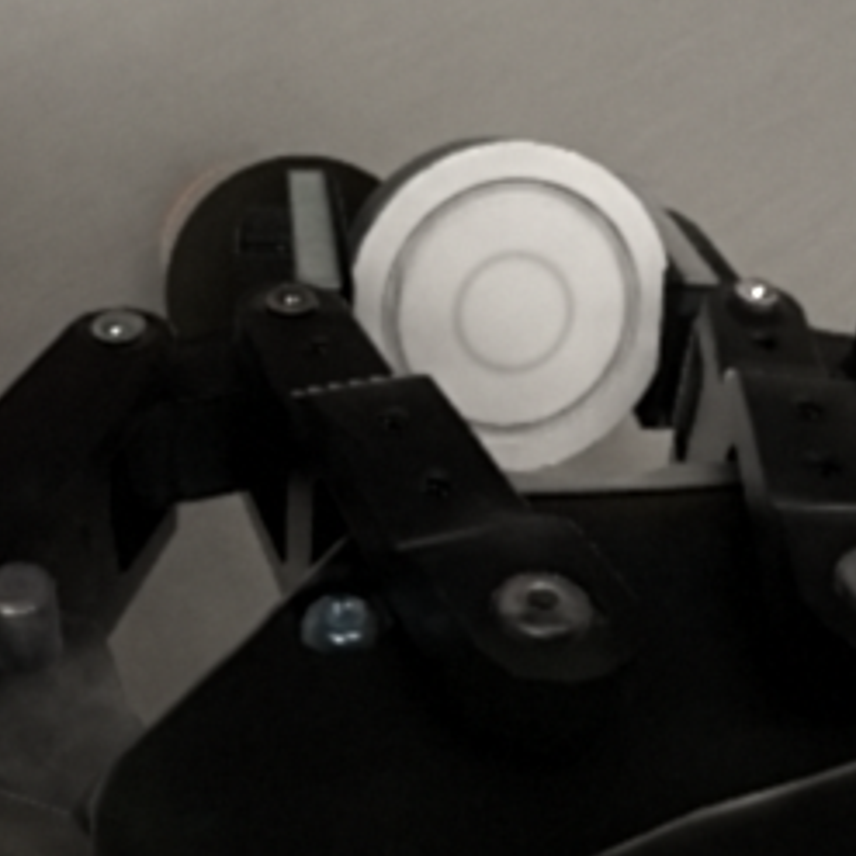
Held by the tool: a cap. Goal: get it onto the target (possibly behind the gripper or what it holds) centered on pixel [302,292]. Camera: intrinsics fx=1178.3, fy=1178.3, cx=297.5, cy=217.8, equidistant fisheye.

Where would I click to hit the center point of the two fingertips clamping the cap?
(455, 228)

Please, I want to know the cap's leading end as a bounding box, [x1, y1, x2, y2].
[335, 137, 635, 441]

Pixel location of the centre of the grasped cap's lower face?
(489, 292)

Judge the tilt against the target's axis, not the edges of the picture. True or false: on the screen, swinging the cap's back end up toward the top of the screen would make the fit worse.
False

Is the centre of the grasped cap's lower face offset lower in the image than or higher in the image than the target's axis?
Higher

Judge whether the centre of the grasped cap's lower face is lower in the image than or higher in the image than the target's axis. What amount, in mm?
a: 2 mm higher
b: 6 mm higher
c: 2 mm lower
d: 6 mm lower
a

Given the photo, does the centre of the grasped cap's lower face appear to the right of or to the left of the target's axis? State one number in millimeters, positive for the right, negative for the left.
21

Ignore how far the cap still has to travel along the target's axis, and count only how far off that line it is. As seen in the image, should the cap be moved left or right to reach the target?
Left

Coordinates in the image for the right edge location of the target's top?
(438, 290)

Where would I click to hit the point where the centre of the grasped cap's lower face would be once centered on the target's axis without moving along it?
(326, 313)

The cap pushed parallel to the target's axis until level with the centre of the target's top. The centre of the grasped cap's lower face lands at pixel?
(445, 275)
